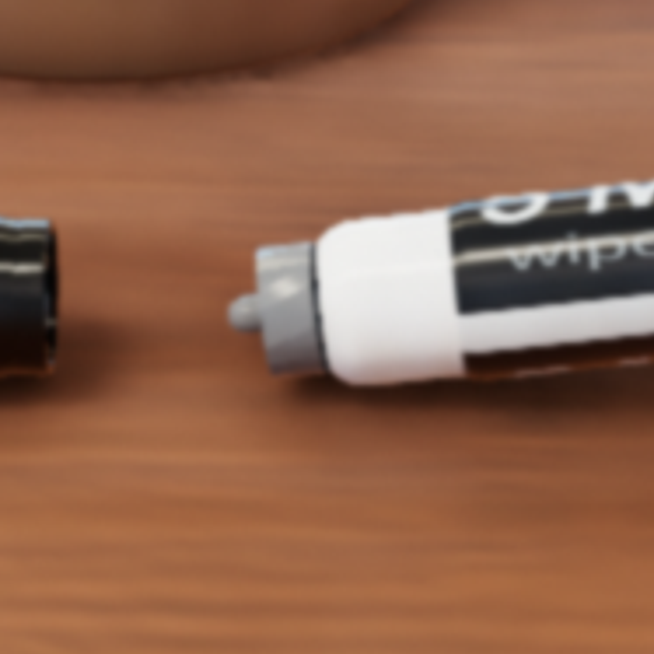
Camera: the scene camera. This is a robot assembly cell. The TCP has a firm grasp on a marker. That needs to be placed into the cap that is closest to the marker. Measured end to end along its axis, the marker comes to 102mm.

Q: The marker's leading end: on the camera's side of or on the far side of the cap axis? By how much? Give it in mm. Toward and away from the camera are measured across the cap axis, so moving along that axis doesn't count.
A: Can't tell exactly from this view: somewhere between 10 mm to the camera's side and 7 mm to the far side. A closer look or another angle would help.
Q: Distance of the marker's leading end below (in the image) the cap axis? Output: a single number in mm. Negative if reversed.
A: 2
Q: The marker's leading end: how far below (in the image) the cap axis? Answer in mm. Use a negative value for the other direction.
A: 2
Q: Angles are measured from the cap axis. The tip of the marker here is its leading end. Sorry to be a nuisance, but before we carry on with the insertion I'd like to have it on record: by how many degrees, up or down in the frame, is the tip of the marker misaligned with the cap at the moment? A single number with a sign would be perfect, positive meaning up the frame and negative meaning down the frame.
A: -7°
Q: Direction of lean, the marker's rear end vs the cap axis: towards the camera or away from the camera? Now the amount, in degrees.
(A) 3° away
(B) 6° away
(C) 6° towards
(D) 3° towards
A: C
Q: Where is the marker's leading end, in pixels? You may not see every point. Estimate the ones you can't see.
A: (227, 317)
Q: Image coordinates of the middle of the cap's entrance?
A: (52, 297)
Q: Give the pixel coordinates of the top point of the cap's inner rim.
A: (53, 226)
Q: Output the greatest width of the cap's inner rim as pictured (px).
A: 139
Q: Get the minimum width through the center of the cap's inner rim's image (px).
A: 12
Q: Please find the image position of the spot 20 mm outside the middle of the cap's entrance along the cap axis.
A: (255, 300)
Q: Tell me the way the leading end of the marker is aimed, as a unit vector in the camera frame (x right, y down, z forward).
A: [-0.99, 0.11, 0.08]
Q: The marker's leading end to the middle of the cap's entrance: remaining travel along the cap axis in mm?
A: 17 mm
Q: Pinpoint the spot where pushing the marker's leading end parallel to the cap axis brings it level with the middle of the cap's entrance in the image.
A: (52, 314)
